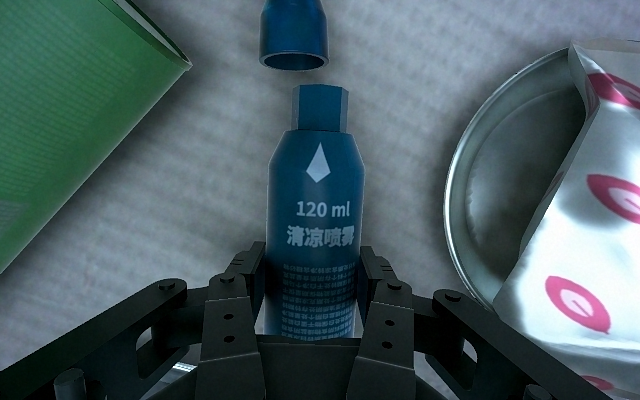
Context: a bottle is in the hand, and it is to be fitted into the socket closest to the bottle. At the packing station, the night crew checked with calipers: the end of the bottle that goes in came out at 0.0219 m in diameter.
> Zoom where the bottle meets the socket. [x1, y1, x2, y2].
[230, 40, 500, 310]
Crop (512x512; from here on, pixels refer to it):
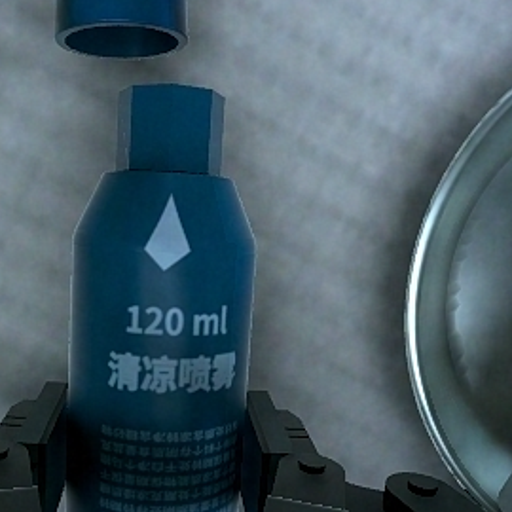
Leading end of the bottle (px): (171, 94)
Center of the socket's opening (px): (122, 43)
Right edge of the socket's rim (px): (178, 43)
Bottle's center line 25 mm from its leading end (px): (166, 208)
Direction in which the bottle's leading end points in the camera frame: [0.05, -0.99, -0.14]
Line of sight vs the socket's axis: 75°
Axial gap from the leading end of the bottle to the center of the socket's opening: 11.0 mm
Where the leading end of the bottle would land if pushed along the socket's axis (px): (171, 43)
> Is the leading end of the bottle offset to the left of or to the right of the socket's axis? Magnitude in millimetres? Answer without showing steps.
Right, 10.9 mm
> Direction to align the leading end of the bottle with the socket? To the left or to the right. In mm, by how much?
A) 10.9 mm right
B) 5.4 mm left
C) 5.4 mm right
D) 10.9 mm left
D
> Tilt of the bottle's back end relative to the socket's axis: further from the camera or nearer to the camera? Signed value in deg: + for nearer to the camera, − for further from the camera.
0
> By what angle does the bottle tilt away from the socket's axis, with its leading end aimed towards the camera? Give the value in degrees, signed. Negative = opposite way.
0
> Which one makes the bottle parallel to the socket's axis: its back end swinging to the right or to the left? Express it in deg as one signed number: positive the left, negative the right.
-3
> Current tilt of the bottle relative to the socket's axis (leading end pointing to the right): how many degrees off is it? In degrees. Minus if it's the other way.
3
